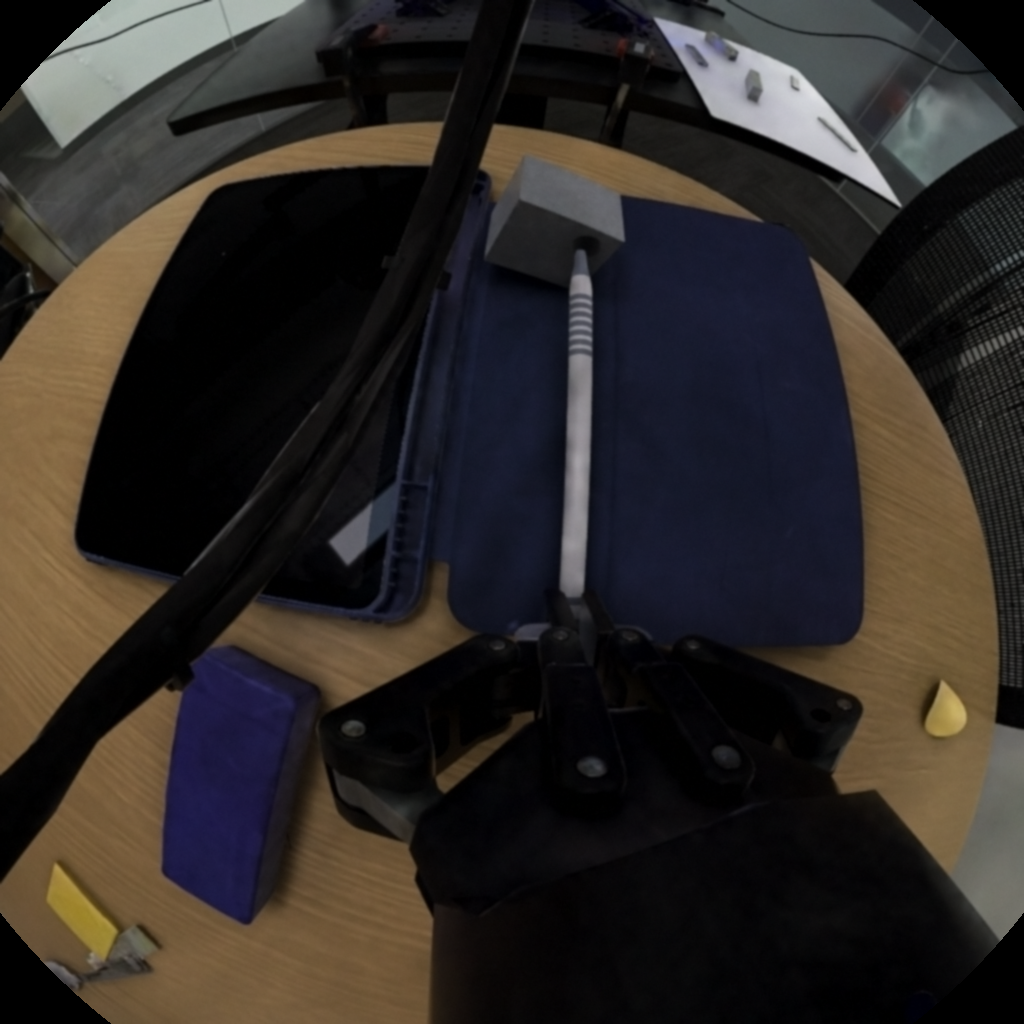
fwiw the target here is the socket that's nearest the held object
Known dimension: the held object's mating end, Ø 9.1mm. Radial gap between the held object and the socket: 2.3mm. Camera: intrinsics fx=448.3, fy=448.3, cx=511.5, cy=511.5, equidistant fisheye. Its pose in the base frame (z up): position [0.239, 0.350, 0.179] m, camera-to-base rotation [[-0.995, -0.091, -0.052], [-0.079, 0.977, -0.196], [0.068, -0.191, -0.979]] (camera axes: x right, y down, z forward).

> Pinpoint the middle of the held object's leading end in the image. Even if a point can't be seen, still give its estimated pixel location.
[580, 250]

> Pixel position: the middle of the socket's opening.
[586, 246]

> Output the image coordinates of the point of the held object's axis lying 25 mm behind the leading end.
[580, 300]

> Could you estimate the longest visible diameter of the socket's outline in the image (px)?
31

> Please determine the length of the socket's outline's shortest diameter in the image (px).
21

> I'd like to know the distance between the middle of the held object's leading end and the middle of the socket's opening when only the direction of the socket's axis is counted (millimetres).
7.6

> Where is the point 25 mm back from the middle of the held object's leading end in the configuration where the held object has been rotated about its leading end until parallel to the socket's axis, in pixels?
[580, 294]

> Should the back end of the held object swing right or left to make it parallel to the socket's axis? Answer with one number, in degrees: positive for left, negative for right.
0.3

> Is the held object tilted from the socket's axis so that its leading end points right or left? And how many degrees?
0.3 degrees left

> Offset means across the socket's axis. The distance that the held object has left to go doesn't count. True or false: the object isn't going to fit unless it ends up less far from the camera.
False

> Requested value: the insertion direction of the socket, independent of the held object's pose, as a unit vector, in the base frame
[0.00, -1.00, 0.00]

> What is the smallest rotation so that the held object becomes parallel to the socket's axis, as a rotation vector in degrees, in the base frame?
[10, 0, -2]

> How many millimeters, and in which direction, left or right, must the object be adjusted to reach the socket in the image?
2.6 mm, right

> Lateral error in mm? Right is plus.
-2.6 mm

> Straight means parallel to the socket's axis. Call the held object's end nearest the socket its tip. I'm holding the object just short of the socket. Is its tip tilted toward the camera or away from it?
Toward the camera.

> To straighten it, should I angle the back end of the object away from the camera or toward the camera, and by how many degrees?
Toward the camera, 10.6 degrees

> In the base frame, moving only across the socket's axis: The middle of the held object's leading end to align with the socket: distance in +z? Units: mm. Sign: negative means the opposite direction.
-4.0
